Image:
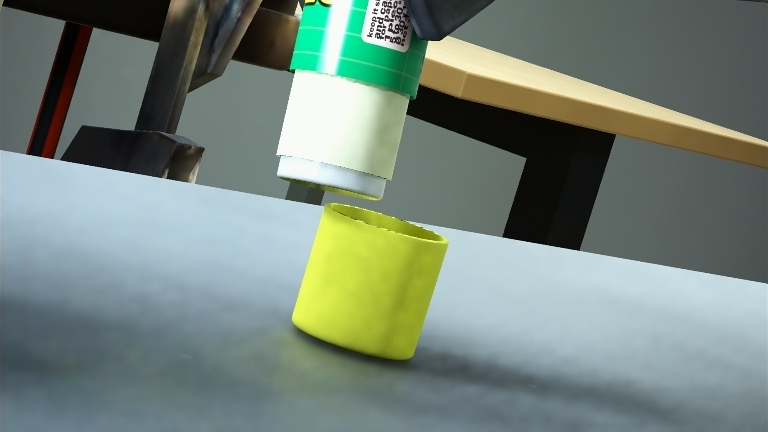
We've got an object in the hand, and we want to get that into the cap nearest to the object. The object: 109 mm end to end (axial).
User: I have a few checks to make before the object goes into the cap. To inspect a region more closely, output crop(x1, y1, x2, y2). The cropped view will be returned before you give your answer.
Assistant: crop(190, 0, 610, 420)
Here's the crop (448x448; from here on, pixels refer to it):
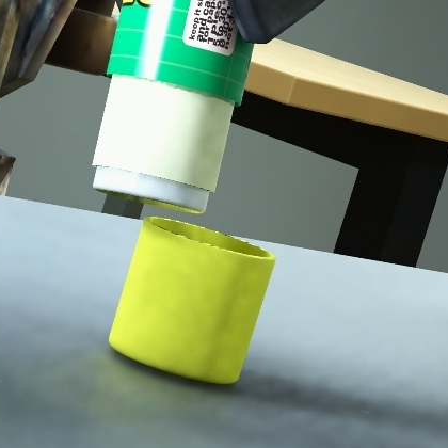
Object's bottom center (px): [148, 201]
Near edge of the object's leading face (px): [147, 198]
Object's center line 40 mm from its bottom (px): [188, 21]
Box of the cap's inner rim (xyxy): [150, 218, 269, 257]
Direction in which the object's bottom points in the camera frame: [-0.22, 0.97, -0.04]
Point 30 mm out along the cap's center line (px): [250, 107]
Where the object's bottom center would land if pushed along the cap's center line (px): [141, 222]
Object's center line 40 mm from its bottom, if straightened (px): [202, 23]

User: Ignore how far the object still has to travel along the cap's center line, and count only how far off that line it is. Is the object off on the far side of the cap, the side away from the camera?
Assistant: No

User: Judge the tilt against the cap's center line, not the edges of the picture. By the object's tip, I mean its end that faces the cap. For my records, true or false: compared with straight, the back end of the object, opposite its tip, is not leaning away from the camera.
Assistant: False

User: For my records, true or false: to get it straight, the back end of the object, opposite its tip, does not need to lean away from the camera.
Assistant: True

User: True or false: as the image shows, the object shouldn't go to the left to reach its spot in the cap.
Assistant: True

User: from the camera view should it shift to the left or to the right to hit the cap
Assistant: to the right

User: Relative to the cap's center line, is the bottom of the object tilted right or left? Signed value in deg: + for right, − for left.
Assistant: 4

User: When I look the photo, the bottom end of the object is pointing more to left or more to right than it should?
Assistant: right
